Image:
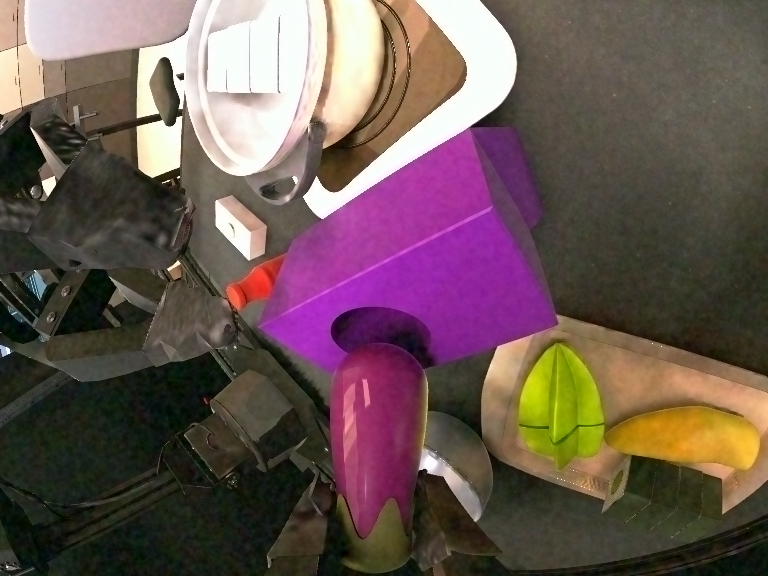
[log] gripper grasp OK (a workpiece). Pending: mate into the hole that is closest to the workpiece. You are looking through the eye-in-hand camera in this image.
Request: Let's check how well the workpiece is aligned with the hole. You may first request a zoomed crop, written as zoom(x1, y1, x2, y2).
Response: zoom(200, 146, 630, 576)
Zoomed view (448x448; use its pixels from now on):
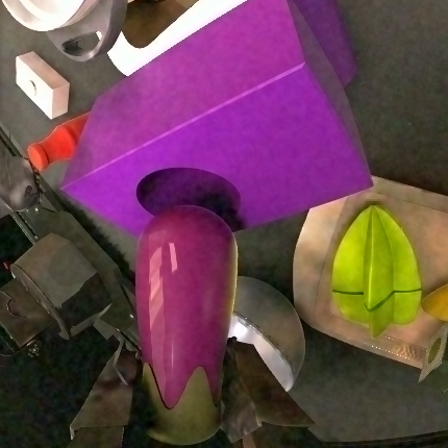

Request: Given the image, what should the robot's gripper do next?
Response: Tilt the workpiece's rear end 4° left and 12° to the near side, pivoting on its leading end. Then push it straight in.
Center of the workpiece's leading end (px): (188, 207)
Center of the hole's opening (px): (188, 200)
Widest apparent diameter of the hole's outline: 105 px
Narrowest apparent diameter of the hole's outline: 58 px
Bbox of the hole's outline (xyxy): [136, 167, 241, 226]
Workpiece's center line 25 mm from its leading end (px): (185, 284)
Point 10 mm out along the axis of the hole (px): (185, 227)
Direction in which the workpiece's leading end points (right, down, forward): [0.03, -0.87, 0.49]
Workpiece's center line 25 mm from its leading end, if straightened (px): (180, 280)
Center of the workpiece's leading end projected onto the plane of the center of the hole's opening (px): (189, 200)
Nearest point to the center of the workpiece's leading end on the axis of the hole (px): (187, 207)
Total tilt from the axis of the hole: 13°
